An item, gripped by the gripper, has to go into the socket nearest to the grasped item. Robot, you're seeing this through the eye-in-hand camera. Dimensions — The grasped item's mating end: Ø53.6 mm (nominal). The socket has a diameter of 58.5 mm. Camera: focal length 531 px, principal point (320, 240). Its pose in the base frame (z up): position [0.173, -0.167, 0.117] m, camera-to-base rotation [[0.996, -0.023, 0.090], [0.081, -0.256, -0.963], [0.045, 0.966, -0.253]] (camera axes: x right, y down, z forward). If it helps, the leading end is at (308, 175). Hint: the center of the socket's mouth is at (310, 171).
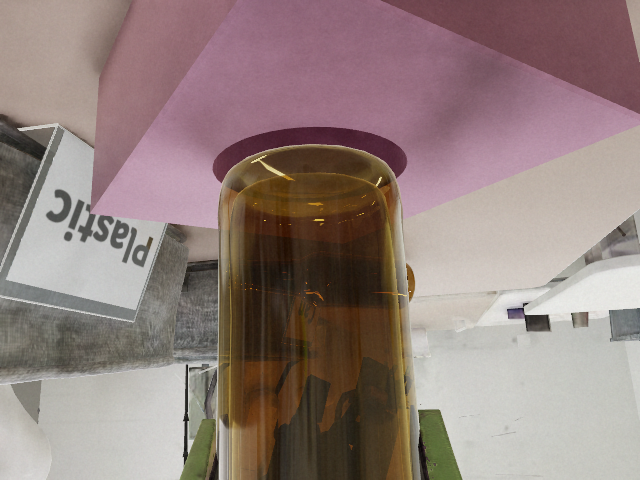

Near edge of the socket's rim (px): (308, 126)
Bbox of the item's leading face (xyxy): [227, 140, 389, 202]
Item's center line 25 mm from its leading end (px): (312, 257)
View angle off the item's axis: 68°
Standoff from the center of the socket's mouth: 2.5 mm
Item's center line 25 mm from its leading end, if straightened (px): (312, 257)
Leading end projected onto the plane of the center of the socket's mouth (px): (308, 168)
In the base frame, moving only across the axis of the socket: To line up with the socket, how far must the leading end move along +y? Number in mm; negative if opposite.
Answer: -2.4
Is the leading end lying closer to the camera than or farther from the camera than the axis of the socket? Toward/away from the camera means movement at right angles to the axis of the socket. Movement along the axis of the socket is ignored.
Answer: Closer
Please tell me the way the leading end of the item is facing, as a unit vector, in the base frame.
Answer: [0.00, -0.01, -1.00]
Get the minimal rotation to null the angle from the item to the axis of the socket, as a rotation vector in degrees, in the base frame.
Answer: [0, 0, 0]
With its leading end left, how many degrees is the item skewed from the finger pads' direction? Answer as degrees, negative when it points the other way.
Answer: 0
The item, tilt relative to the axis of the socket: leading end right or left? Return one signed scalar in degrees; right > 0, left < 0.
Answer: 0
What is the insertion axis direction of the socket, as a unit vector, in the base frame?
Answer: [0.00, 0.00, -1.00]
